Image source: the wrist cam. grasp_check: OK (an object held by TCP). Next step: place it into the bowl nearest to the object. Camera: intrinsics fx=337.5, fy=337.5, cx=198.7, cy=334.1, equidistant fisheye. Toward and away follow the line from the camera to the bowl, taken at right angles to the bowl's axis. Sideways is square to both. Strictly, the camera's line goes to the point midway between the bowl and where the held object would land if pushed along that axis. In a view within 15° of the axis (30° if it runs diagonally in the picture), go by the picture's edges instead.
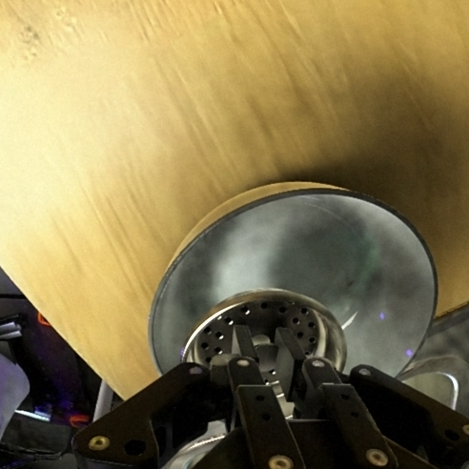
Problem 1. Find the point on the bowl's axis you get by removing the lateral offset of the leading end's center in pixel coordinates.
[309, 349]

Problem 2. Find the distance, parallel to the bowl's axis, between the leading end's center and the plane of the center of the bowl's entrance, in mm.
6.5 mm

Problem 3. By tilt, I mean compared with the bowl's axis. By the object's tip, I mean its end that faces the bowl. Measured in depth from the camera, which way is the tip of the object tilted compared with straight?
Away from the camera

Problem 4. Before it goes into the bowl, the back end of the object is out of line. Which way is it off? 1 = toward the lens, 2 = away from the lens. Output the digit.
1

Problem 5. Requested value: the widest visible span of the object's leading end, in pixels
123

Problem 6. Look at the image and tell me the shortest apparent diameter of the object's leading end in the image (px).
97

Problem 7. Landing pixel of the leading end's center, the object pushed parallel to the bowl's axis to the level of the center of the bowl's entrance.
[257, 333]

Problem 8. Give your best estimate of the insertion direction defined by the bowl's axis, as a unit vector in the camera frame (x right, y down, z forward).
[-0.02, -0.64, 0.76]

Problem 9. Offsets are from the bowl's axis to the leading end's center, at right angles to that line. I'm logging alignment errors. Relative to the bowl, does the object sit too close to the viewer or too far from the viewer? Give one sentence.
It sits too close to the viewer.

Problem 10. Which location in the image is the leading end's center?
[259, 341]

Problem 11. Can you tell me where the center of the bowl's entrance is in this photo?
[306, 342]

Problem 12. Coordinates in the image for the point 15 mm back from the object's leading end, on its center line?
[263, 359]
